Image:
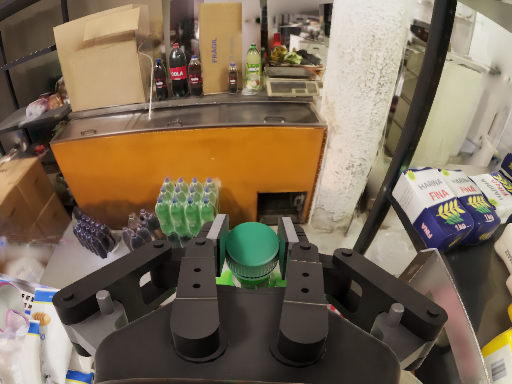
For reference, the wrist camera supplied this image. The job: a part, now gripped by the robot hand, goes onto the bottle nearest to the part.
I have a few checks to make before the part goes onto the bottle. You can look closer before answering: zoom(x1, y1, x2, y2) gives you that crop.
zoom(210, 210, 310, 310)
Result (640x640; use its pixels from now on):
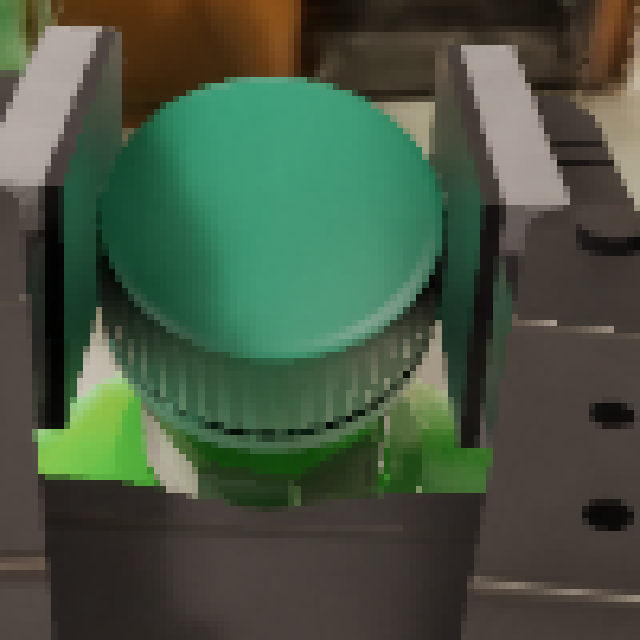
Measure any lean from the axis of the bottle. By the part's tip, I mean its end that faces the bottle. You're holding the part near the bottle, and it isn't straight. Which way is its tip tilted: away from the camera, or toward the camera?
away
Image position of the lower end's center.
(268, 302)
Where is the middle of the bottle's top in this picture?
(270, 378)
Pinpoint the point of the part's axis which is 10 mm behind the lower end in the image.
(271, 245)
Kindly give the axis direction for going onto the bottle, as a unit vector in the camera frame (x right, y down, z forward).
[-0.02, 0.76, 0.65]
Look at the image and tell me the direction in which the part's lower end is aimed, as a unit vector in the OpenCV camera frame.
[-0.03, 0.71, 0.70]
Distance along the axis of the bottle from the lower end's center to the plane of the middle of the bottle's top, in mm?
12.9 mm
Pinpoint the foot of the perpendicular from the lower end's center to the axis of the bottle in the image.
(271, 306)
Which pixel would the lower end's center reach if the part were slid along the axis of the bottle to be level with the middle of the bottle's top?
(267, 375)
